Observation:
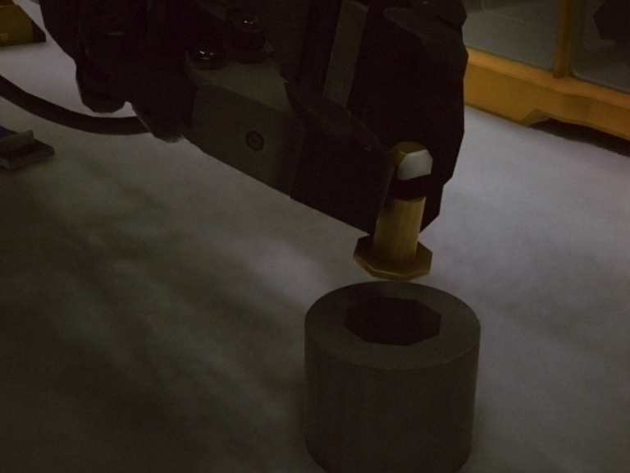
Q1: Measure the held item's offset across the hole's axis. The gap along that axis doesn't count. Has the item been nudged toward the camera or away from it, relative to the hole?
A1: Away from it
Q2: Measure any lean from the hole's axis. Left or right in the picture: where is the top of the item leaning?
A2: Right
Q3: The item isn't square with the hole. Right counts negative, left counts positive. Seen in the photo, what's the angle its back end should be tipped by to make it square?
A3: 6°
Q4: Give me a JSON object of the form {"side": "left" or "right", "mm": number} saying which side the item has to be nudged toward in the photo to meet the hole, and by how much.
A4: {"side": "right", "mm": 0.6}
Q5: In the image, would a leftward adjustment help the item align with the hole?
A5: No
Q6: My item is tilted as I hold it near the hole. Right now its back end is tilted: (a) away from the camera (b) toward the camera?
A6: b
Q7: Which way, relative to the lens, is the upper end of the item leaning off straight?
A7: Toward the lens
